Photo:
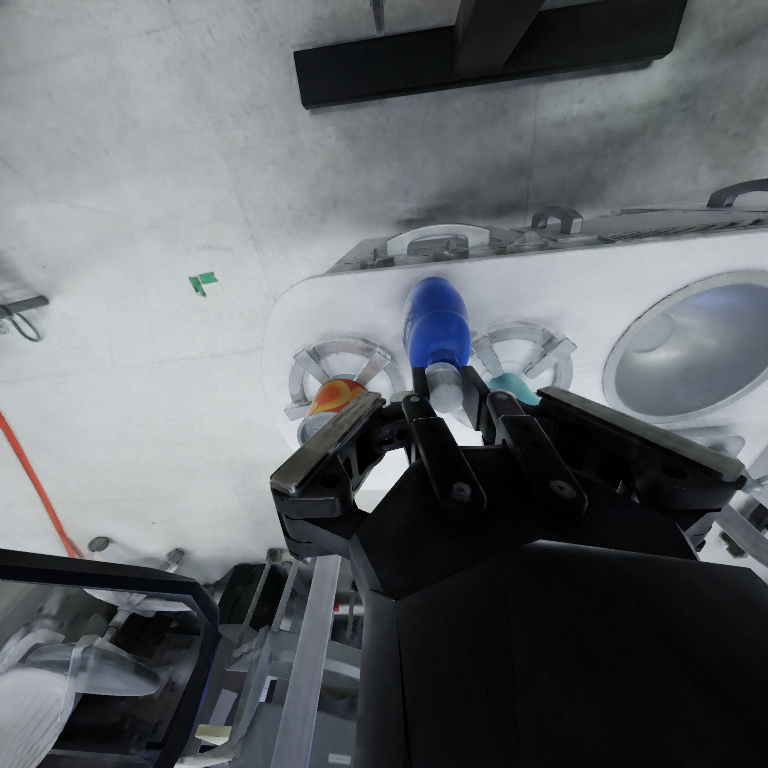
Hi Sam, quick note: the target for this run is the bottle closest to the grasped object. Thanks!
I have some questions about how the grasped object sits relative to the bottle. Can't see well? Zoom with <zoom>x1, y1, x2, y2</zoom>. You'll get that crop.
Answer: <zoom>390, 340, 490, 440</zoom>
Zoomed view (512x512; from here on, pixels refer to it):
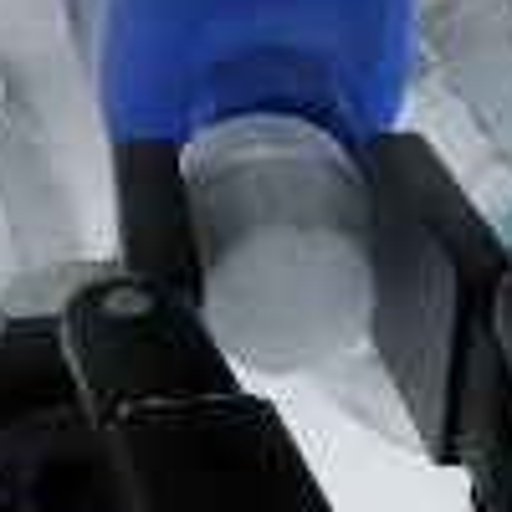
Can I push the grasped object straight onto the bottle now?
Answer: Not yet. Tilt the grasped object's rear end 3° left and 5° away from the camera, pivoting on its leading end. Shift the grasped object 3.7 mm right and 4.6 mm towards the camera. Then push it straight on.
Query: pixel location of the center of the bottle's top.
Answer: [276, 155]
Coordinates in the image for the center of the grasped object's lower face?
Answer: [256, 206]
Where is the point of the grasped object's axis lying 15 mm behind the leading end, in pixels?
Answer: [275, 264]
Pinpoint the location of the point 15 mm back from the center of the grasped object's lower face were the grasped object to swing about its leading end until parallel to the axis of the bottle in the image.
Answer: [270, 276]
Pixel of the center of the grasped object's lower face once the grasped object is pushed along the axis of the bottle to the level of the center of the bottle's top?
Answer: [253, 193]
